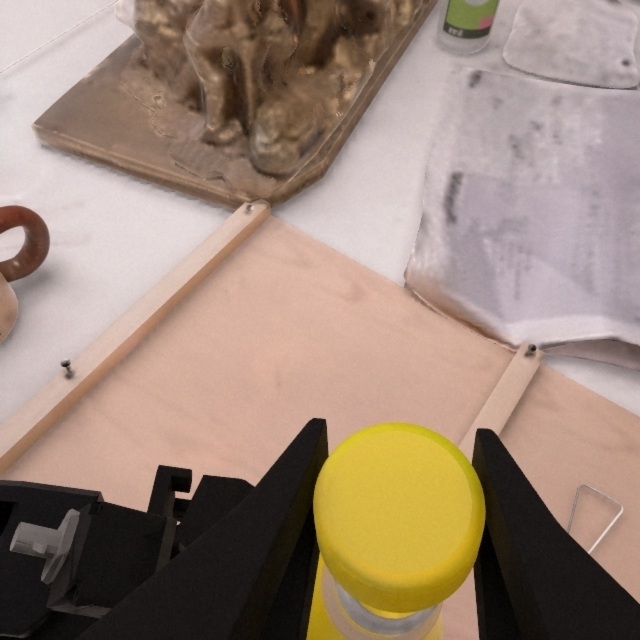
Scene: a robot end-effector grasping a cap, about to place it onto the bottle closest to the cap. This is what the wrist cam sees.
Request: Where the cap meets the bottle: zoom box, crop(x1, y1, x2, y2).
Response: crop(220, 370, 490, 640)
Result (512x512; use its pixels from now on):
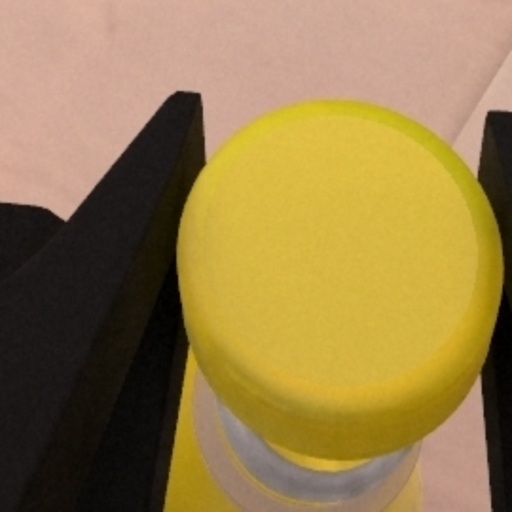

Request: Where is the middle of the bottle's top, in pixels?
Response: [322, 377]

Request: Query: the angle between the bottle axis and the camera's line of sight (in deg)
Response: 14

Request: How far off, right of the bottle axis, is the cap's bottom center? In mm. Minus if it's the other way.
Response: -3

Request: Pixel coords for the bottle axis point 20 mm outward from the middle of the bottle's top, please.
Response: [345, 338]

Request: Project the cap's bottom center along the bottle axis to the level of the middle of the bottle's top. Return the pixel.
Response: [297, 374]

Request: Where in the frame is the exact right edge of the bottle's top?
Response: [421, 378]

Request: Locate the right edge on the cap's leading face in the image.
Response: [488, 293]

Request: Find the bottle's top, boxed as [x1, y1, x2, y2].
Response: [225, 279, 420, 485]

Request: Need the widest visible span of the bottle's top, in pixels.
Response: 211

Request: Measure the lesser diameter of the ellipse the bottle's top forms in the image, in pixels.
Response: 192

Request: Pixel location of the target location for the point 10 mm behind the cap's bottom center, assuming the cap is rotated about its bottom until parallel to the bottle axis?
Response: [349, 268]
